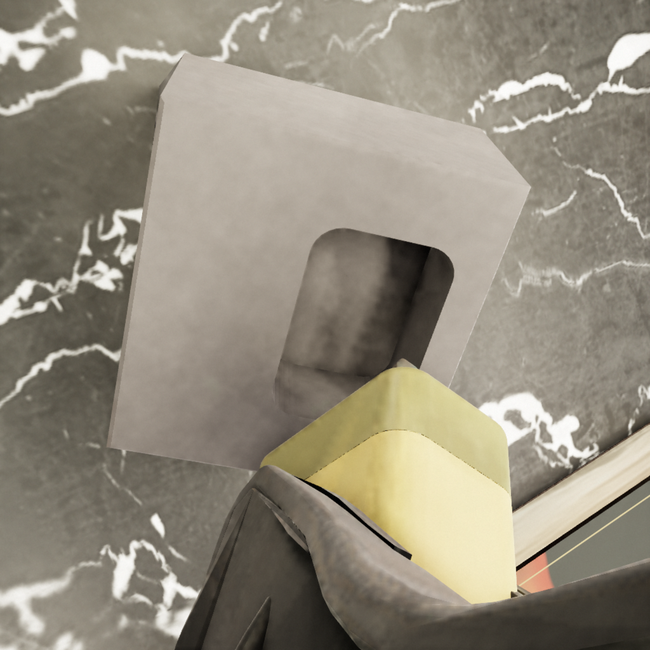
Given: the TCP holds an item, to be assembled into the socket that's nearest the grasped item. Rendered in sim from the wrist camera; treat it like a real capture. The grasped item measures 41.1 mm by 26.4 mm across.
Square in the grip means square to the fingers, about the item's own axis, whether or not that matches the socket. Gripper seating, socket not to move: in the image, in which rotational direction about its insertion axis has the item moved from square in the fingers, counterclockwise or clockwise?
Clockwise

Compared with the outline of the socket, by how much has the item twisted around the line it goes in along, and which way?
Clockwise, 25°.

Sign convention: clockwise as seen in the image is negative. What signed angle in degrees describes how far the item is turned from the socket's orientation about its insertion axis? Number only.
-25

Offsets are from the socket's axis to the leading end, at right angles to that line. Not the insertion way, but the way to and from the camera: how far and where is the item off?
7 mm too far from the camera

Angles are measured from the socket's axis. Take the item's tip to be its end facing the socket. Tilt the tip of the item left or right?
Left

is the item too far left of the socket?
no

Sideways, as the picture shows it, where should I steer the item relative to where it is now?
Further left

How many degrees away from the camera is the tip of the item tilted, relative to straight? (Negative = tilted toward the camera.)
-11°

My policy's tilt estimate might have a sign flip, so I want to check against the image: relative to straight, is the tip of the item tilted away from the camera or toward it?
The tip is tilted toward the camera.

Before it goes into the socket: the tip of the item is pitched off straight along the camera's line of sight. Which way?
Toward the lens
